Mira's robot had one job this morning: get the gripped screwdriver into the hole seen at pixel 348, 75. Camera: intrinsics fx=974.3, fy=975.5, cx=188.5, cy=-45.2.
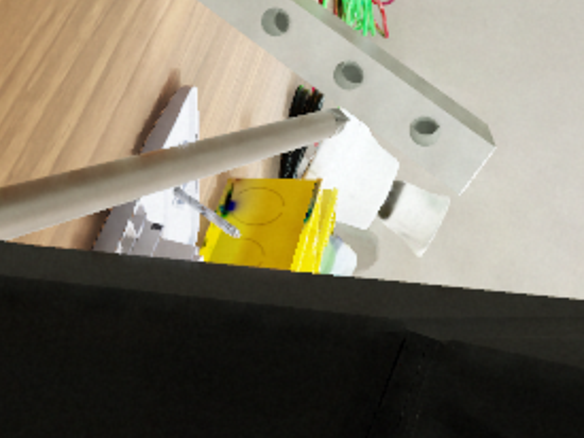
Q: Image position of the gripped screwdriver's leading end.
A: [346, 118]
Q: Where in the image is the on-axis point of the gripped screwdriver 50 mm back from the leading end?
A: [255, 143]
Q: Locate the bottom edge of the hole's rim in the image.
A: [348, 90]
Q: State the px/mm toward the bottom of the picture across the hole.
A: 4.3
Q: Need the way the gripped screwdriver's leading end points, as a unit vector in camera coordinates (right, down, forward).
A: [0.47, 0.06, 0.88]
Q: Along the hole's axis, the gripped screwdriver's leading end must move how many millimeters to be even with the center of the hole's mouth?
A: Unclear from nearly end-on: about 3 to 27 mm. A side view would settle it.
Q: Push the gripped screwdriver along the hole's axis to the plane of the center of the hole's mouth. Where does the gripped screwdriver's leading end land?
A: [350, 113]
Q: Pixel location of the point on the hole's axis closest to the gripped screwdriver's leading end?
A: [344, 78]
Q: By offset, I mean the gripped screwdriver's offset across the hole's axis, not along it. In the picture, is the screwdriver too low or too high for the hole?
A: It's too low in the picture.
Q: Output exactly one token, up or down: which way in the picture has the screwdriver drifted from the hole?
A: down
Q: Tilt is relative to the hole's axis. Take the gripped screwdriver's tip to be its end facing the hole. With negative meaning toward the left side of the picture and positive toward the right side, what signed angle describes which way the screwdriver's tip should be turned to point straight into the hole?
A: -13°
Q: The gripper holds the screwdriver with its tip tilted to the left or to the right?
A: The tip is tilted to the right.
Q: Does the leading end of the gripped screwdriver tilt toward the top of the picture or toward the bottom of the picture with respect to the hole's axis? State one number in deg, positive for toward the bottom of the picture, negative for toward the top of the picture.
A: 1
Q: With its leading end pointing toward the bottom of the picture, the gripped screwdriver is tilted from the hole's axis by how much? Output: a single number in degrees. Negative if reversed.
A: 1
